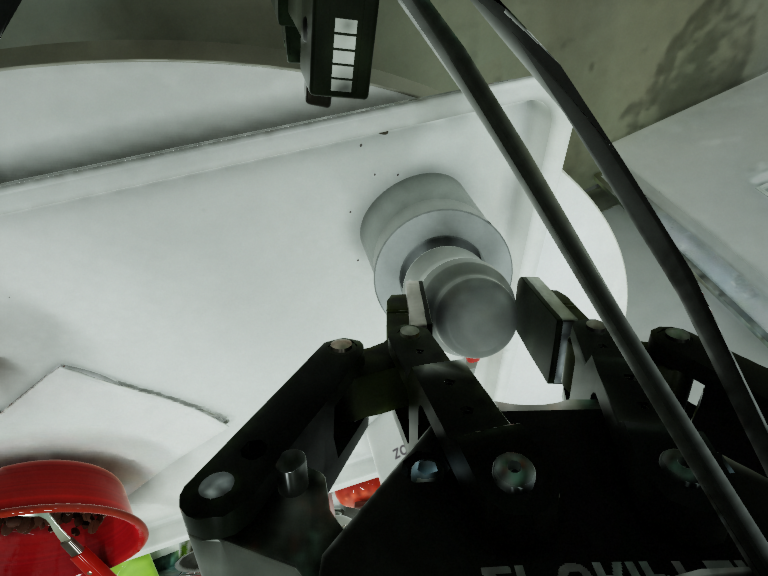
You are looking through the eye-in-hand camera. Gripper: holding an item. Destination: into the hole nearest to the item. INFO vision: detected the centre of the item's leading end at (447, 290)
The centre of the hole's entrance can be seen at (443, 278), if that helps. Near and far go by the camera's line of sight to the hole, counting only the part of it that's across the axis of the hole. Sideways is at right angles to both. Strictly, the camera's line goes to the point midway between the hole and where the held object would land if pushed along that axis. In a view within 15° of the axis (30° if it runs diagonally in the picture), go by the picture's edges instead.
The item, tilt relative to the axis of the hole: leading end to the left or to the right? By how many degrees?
5° left
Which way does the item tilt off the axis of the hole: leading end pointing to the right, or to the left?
left
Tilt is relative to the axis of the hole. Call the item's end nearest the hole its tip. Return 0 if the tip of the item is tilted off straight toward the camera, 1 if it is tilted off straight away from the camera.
1
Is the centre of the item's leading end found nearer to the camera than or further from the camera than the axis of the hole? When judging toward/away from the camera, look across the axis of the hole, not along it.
nearer
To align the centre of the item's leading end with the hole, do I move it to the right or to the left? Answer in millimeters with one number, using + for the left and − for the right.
-0.7
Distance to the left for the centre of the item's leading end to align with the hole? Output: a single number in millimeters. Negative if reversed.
-0.7
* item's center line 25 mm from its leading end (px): (455, 298)
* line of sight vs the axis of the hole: 23°
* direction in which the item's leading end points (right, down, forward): [-0.02, -0.14, 0.99]
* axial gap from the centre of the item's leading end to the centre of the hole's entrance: 25.4 mm
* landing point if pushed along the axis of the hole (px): (439, 272)
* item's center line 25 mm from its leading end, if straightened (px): (456, 312)
